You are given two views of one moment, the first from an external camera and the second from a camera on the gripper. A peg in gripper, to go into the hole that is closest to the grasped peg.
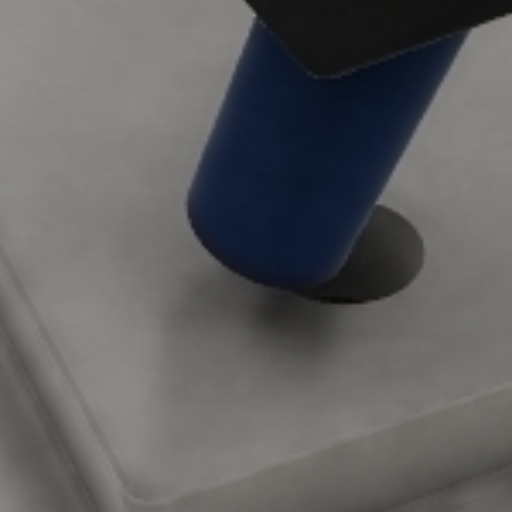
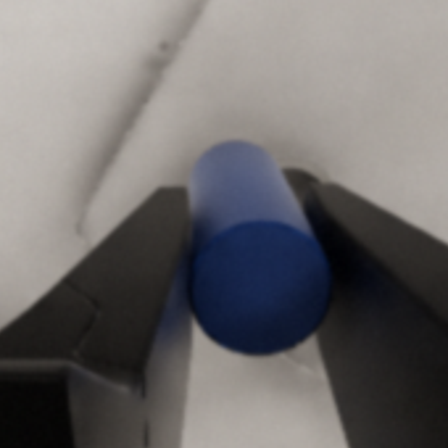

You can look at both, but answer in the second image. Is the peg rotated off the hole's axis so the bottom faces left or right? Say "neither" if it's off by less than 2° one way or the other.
Left
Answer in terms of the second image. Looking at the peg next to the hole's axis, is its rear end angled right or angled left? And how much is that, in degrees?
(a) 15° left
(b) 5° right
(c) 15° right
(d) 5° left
b
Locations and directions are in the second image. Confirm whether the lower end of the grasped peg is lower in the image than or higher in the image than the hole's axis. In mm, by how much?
2.7 mm higher
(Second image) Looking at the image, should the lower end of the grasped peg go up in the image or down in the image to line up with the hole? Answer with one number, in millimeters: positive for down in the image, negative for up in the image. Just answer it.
+2.7
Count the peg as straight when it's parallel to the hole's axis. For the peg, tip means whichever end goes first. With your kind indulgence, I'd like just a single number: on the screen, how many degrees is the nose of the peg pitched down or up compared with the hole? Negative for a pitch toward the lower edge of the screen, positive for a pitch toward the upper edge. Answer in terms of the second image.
+20°
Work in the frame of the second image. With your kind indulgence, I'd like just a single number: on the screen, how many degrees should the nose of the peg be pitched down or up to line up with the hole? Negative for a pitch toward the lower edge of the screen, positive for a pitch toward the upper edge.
-20°
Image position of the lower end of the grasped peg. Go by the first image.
[266, 226]
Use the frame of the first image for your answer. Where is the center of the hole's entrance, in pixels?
[341, 247]
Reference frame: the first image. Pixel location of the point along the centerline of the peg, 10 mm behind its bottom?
[302, 150]
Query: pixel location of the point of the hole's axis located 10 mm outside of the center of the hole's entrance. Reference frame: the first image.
[345, 165]
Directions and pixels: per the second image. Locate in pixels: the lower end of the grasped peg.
[235, 186]
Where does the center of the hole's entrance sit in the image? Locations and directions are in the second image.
[290, 205]
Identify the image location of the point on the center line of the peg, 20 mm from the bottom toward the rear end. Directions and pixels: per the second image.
[244, 219]
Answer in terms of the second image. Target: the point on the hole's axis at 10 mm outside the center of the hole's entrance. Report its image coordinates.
[292, 200]
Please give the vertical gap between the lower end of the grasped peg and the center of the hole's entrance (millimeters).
7.3
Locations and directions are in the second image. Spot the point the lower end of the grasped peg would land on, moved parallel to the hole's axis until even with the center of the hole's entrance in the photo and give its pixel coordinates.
[237, 190]
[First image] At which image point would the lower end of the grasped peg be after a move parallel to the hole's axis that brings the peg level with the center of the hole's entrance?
[266, 286]
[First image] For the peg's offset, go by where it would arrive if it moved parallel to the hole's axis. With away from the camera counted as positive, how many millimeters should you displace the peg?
6.4 mm
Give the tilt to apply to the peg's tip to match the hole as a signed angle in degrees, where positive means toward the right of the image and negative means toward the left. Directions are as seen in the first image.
+19°
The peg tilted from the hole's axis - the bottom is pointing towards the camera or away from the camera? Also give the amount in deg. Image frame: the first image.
7° away
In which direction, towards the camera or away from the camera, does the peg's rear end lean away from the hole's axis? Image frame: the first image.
Towards
